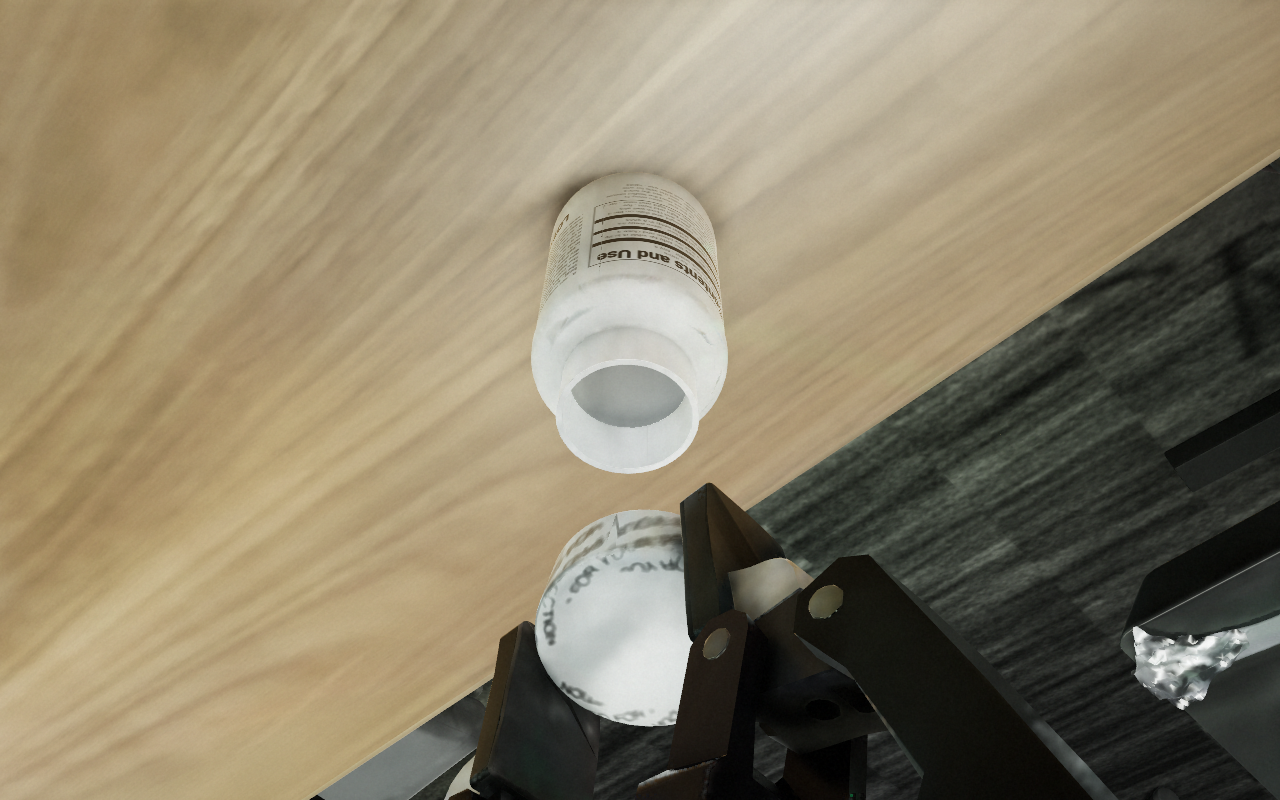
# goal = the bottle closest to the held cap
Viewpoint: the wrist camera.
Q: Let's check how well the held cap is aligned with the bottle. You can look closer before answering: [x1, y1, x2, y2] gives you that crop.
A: [400, 280, 910, 790]
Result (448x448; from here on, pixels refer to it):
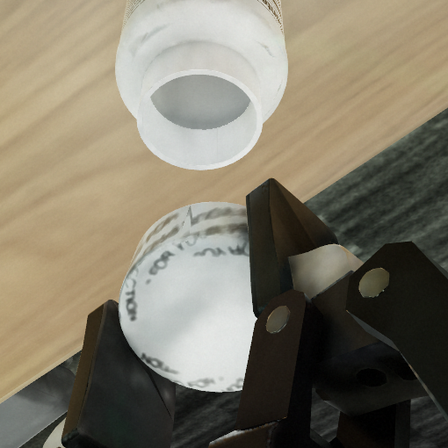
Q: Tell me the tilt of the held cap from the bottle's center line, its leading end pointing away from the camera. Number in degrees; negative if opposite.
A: 12
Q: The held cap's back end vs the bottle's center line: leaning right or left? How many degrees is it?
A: 6° left
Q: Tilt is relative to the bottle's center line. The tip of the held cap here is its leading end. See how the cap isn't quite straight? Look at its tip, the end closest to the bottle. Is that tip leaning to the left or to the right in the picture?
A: Right
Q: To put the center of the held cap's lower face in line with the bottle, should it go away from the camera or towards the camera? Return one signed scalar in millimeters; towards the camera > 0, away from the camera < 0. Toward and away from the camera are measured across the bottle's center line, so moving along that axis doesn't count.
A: 15.1
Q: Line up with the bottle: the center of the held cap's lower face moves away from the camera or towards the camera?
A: towards
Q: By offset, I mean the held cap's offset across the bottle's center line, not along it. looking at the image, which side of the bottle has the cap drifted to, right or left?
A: right
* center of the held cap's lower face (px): (220, 273)
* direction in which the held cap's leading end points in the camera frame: [0.11, -0.40, 0.91]
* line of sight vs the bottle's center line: 37°
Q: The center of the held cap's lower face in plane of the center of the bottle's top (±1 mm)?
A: no
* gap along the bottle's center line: 36.0 mm
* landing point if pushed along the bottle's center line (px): (220, 169)
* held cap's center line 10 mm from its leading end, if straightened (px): (220, 308)
